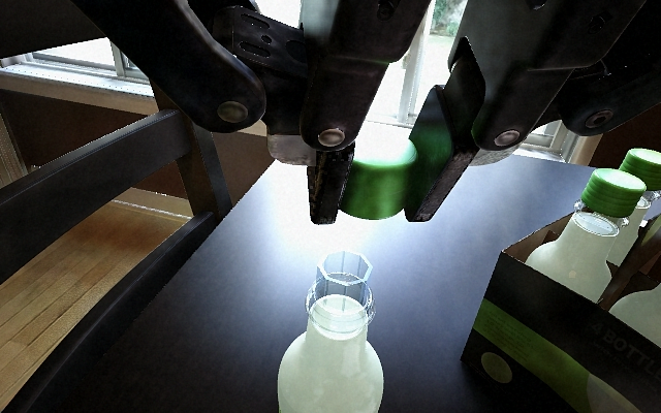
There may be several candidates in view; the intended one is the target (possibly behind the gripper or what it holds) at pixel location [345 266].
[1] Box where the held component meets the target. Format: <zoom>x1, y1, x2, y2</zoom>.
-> <zoom>190, 113, 490, 413</zoom>
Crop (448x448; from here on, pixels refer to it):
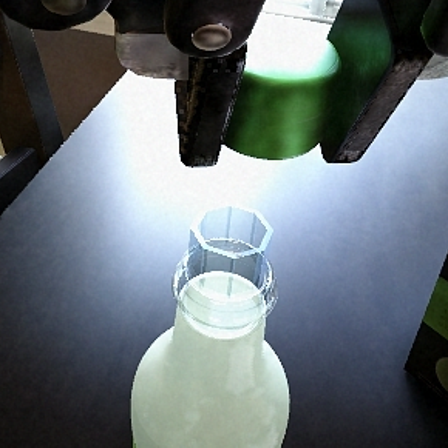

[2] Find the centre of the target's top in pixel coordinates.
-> (231, 228)

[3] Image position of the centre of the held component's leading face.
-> (264, 122)

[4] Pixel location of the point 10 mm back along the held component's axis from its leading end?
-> (271, 82)

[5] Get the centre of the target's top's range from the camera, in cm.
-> 14.7 cm

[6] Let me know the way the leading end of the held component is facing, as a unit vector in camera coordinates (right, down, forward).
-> [-0.09, 0.77, 0.63]

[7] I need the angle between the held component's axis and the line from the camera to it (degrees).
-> 54

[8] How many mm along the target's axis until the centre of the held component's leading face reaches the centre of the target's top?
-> 33.9 mm

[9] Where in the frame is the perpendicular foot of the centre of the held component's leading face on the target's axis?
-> (247, 110)

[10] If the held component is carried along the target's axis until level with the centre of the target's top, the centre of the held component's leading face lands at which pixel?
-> (246, 241)

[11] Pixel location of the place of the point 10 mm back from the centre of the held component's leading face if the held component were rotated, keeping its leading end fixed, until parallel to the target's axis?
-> (270, 79)

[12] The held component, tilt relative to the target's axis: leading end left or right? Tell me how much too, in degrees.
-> 1° left

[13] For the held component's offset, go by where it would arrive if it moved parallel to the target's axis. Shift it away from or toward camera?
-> Away

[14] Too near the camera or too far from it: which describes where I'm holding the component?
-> Too near the camera.

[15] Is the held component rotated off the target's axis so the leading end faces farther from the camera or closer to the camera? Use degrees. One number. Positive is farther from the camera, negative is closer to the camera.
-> 5

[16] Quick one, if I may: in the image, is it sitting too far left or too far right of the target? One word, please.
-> right

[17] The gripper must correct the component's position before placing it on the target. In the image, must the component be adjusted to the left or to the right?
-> To the left

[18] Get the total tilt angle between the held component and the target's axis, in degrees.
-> 6
